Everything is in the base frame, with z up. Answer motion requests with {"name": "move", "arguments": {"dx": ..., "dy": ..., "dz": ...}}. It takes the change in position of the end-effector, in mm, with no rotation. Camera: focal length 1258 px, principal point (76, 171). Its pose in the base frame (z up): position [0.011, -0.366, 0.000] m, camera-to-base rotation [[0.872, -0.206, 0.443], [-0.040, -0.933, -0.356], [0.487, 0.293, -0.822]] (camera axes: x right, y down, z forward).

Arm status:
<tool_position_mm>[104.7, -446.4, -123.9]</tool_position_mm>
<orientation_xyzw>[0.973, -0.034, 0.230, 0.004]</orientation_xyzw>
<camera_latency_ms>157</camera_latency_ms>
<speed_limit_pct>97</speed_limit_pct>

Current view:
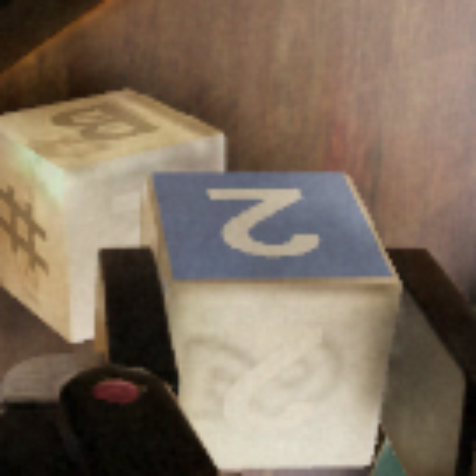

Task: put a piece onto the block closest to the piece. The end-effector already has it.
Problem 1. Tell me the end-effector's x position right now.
104.7 mm
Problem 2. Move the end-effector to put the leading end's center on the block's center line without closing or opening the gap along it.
{"name": "move", "arguments": {"dx": -5.4, "dy": -1.3, "dz": 0.0}}
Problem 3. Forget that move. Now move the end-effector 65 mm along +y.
{"name": "move", "arguments": {"dx": 0.0, "dy": 65.0, "dz": 0.0}}
